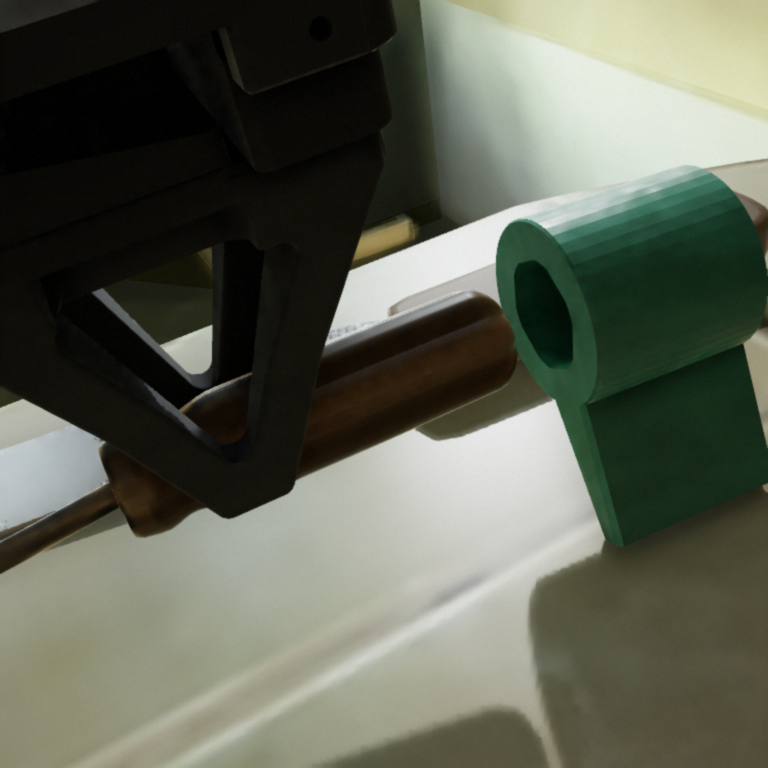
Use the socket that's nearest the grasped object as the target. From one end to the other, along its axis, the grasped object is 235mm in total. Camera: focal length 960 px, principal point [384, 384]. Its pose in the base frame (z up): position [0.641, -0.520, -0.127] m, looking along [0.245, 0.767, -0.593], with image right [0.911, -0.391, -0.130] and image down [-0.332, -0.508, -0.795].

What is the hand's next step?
Tilt the grasped object's back end 5° toward the top of the picture and 3° to the near side, pivoting on its leading end. Move the grasped object 4.5 mm to the far side. Then guide it straight in.
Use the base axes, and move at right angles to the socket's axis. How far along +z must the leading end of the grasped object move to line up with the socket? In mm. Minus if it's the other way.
-3.1
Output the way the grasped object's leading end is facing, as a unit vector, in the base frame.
[1.00, 0.01, 0.10]
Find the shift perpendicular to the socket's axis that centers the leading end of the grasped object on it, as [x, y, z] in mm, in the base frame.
[0.0, 3.3, -3.1]
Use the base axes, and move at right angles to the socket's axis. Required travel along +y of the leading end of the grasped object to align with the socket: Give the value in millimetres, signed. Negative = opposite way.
3.3
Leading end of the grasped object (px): [506, 326]
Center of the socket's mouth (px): [542, 315]
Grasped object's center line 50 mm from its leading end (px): [284, 428]
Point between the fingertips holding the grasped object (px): [243, 468]
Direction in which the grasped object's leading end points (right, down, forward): [0.89, -0.41, 0.19]
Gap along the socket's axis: 10.5 mm
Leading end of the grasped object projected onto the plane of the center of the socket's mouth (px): [550, 310]
